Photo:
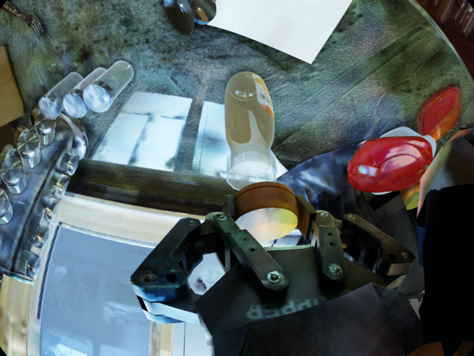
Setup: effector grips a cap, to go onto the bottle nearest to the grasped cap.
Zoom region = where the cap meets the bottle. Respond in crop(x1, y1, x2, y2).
crop(180, 130, 320, 270)
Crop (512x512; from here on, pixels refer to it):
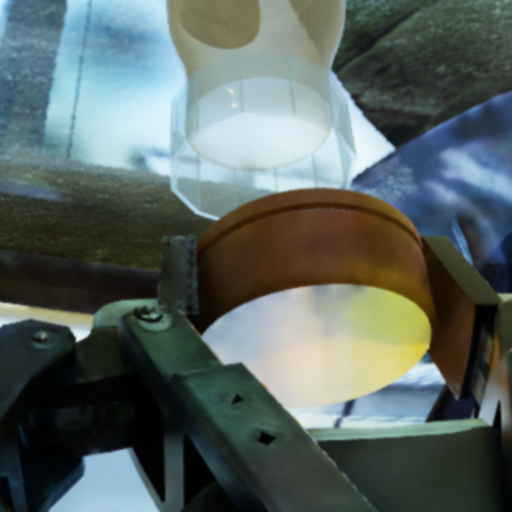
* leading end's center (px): (305, 266)
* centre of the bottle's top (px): (262, 175)
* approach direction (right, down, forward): [-0.01, -0.80, 0.61]
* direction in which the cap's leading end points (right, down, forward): [-0.01, -0.69, 0.72]
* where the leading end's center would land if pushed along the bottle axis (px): (295, 169)
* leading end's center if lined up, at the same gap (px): (269, 271)

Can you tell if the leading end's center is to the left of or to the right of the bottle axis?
right

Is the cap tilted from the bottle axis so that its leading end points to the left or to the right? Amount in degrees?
1° left

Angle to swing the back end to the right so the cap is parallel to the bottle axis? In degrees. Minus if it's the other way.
-1

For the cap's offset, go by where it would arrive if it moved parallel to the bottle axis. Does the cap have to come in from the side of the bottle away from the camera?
No

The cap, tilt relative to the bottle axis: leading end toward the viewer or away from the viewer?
away

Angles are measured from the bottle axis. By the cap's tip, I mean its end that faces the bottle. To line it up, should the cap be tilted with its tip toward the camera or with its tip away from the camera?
Tilt it 9° with its tip toward the camera.
